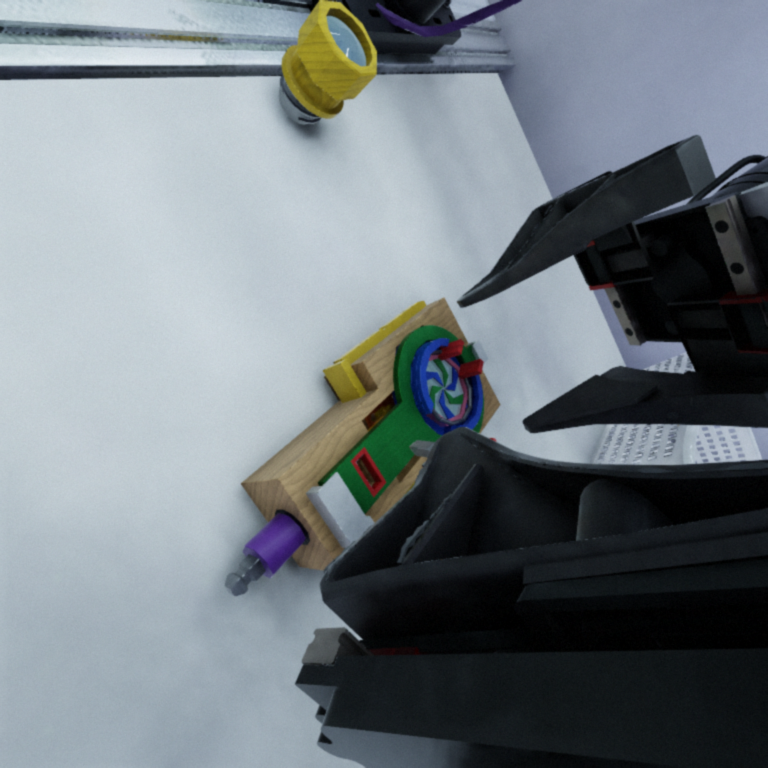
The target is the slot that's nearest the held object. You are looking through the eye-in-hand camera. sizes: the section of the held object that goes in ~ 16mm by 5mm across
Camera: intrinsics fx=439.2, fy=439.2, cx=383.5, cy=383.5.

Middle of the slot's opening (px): [369, 471]
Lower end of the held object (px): [418, 456]
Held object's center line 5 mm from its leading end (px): [424, 457]
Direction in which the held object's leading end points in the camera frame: [-0.49, 0.05, 0.87]
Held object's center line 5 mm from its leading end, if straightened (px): [426, 455]
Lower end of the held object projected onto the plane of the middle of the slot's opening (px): [364, 463]
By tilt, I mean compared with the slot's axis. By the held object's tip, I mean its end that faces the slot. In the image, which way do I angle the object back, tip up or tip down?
Tip down
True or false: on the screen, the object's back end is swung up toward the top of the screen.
False
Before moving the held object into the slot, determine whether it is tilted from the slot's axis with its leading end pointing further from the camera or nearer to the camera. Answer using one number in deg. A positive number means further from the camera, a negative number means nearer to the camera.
14
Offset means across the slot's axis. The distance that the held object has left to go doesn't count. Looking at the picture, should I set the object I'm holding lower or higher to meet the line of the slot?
lower
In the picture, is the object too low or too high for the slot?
It's too high in the picture.
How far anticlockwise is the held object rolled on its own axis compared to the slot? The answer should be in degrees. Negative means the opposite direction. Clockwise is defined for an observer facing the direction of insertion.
3
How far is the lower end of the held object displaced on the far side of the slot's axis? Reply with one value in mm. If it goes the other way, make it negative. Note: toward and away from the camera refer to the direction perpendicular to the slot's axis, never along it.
-2
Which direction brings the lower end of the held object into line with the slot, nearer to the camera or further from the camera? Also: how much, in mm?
2 mm further
